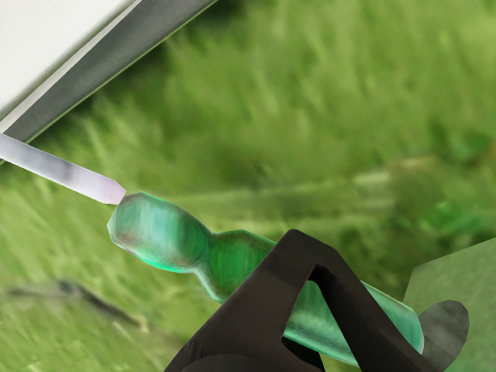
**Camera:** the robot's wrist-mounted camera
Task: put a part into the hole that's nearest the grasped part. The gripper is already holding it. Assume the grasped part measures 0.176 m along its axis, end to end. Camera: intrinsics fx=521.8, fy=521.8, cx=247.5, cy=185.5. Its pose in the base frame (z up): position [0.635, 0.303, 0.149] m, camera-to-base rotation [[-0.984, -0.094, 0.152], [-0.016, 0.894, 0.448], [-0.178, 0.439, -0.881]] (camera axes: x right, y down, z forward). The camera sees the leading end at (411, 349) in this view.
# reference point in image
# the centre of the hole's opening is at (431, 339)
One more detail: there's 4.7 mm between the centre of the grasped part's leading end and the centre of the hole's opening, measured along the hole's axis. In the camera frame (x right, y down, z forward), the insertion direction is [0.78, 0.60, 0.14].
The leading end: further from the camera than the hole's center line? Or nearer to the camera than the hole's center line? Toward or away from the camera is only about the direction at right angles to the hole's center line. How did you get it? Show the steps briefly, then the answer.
Leading end at (411, 349), hole at (431, 339)
Gap along the axis ≈ 4.7 mm
Pushed straight in, it lands at (425, 359)
Its miss has a component of 6.4 px nearer to the camera
Scale that way ≈ 2.29 px/mm
Offset = 6.4 / 2.29 = 2.8 mm
Final answer: Nearer

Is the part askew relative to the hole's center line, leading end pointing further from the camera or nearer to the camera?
Further

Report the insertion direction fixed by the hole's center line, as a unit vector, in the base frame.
[-0.81, 0.59, 0.00]

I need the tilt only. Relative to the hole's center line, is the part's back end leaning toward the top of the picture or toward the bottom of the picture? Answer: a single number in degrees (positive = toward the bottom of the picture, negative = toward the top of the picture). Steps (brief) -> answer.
Leading end at (411, 349)
50 mm back along its center line: (240, 271)
If it were straight, that would be at (261, 235)
The difference has a component of 40.8 px toward the bottom of the picture
At about 4.11 px/mm, that's 40.8 / 4.11 = 9.9 mm
Its back end leans asin(9.9 / 50) = 11° that way, so its leading end points toward the top of the picture
Final answer: 11

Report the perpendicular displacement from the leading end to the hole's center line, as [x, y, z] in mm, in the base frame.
[-1.9, -2.6, -5.0]

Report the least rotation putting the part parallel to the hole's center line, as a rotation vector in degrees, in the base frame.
[4, 6, -9]
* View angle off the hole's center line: 57°
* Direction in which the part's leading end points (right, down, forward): [0.88, 0.43, 0.17]
